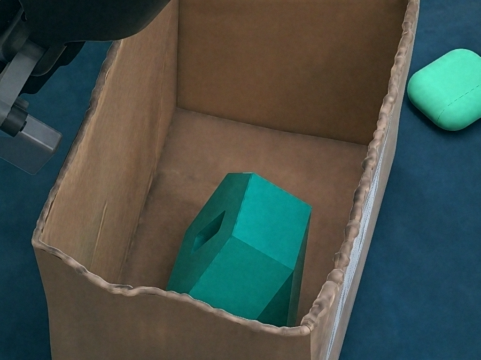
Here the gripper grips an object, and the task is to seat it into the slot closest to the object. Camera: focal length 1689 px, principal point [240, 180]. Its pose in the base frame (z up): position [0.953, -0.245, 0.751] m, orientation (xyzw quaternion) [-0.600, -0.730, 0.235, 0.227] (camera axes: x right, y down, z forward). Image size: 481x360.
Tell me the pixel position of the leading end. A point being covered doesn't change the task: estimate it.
[49, 155]

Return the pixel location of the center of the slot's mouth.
[207, 232]

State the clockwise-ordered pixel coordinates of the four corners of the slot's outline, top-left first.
[196, 234], [226, 208], [218, 231], [189, 256]

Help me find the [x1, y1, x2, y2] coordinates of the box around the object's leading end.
[33, 134, 65, 177]

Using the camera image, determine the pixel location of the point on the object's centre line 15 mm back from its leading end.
[21, 140]

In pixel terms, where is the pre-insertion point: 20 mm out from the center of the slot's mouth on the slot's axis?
[173, 213]

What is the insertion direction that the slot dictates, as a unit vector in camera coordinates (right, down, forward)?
[0.83, 0.48, 0.27]

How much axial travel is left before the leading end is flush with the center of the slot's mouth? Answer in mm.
86 mm

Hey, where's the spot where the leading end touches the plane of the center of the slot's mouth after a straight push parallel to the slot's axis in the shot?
[203, 242]

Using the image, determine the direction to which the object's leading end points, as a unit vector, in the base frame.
[0.07, 0.88, -0.46]

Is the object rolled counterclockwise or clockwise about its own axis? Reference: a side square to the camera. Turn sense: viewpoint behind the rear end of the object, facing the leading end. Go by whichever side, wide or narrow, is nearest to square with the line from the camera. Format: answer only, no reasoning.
counterclockwise

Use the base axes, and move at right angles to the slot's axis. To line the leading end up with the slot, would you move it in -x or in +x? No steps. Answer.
-x

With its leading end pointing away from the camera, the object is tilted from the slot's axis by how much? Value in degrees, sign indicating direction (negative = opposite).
-1

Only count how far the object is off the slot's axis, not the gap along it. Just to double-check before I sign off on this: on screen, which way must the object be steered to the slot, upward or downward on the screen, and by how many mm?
Upward, 5 mm
